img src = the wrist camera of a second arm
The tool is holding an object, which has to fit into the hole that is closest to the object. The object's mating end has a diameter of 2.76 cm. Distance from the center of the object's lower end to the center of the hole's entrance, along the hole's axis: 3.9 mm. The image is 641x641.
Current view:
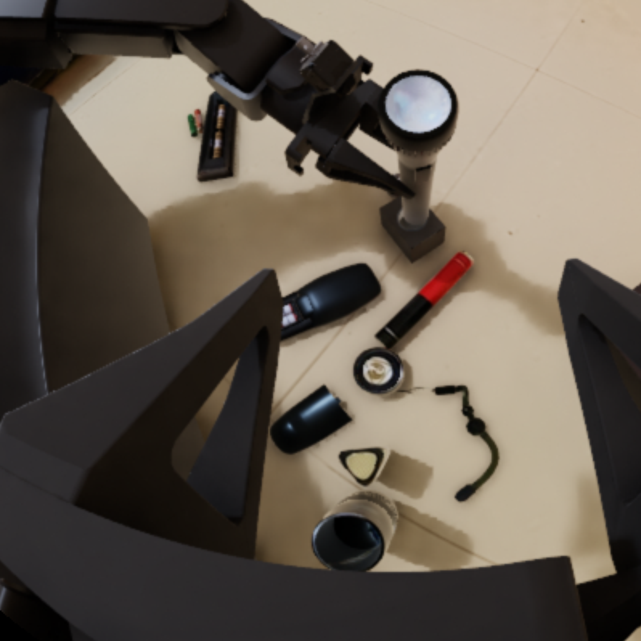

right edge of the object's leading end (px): (428, 212)

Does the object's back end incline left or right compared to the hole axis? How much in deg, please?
0.2° right

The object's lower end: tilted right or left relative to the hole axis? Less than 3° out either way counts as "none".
none
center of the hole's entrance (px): (412, 217)

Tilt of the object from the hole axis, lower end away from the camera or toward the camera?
away

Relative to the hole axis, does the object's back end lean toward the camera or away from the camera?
toward
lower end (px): (415, 212)
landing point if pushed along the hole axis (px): (415, 214)
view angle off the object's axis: 14.5°
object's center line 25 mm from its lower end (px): (416, 206)
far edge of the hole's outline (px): (412, 206)
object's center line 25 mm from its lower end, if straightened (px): (415, 200)

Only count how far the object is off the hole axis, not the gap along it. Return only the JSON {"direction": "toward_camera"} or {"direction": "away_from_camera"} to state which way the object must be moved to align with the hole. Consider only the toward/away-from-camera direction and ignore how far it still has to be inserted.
{"direction": "toward_camera"}
